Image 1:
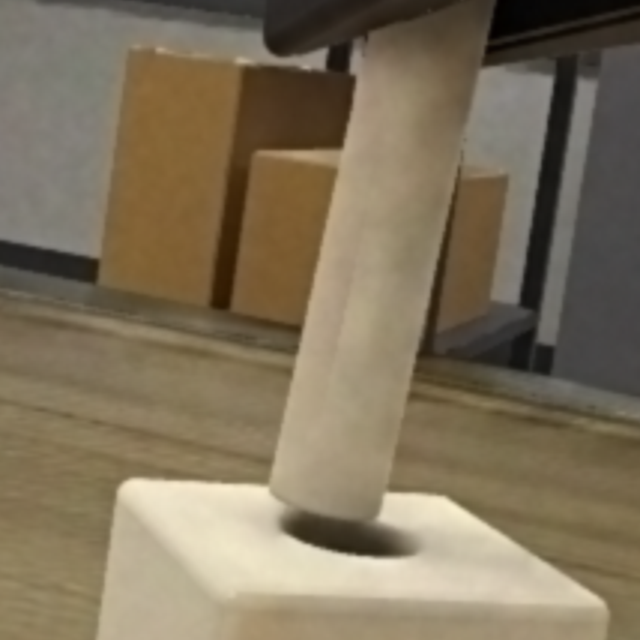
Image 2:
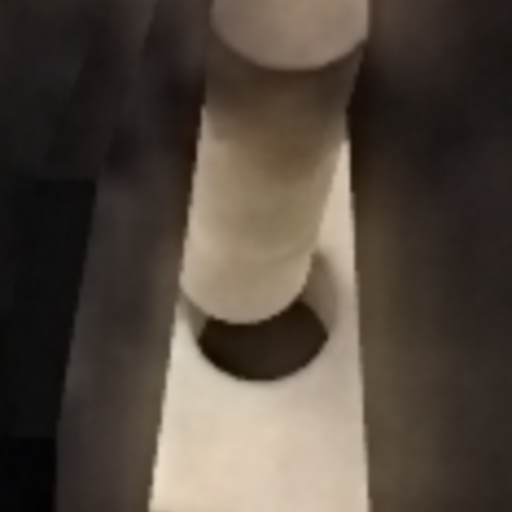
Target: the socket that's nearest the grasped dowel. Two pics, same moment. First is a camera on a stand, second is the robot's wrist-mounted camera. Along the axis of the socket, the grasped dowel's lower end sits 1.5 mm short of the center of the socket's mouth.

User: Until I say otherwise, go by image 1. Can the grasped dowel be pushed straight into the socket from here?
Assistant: Not yet. Swing the grasped dowel's tail end 4.0° left, pivoting on its bottom. Move the grasped dowel 3 mm right and 1 mm to the near side. Then guide it straight in.
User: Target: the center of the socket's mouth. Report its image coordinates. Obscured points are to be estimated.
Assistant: (352, 533)
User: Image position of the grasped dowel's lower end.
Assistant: (323, 504)
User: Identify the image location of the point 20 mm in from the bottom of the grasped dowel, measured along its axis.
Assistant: (379, 252)
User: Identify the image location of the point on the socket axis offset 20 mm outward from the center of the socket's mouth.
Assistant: (391, 276)
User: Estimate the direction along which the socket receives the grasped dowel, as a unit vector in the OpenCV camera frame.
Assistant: [-0.14, 0.98, 0.10]
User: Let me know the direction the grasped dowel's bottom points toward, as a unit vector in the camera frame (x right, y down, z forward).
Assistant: [-0.21, 0.97, 0.08]
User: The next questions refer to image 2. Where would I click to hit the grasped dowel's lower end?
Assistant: (241, 257)
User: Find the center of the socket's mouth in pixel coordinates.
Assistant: (261, 303)
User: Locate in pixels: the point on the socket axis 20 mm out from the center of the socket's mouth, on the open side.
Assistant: (255, 209)
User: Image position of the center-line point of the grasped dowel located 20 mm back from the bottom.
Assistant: (259, 163)
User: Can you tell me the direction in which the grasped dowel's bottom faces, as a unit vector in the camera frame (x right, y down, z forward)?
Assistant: [-0.09, 0.45, 0.89]
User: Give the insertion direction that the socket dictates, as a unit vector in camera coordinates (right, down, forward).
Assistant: [-0.02, 0.47, 0.88]
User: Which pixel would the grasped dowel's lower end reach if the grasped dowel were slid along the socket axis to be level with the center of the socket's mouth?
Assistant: (242, 264)
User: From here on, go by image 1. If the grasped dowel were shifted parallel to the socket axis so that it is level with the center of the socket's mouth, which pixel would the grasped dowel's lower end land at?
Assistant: (320, 523)
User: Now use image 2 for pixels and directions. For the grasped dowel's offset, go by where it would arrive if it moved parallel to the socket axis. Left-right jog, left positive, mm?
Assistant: -1 mm
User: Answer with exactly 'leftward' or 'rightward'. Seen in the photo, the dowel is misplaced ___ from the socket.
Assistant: leftward
